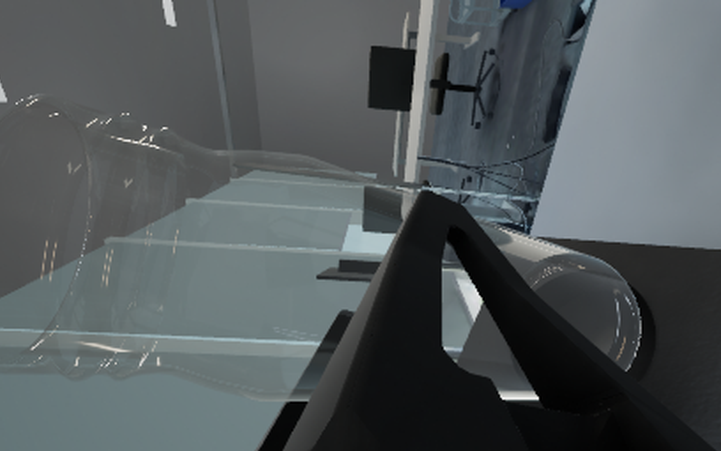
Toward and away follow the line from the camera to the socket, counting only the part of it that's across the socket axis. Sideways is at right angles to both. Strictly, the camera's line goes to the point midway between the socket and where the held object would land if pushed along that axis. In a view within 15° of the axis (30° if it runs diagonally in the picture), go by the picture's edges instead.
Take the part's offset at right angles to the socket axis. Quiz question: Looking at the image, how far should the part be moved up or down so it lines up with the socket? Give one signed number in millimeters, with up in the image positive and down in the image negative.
-2.9 mm
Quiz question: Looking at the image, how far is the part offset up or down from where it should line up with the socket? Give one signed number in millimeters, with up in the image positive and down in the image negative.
+2.9 mm
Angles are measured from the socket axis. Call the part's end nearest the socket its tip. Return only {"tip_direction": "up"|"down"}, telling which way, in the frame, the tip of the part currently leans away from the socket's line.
{"tip_direction": "up"}
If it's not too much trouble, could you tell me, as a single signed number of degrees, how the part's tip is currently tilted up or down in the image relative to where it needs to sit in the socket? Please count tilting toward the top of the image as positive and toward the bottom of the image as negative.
+12°
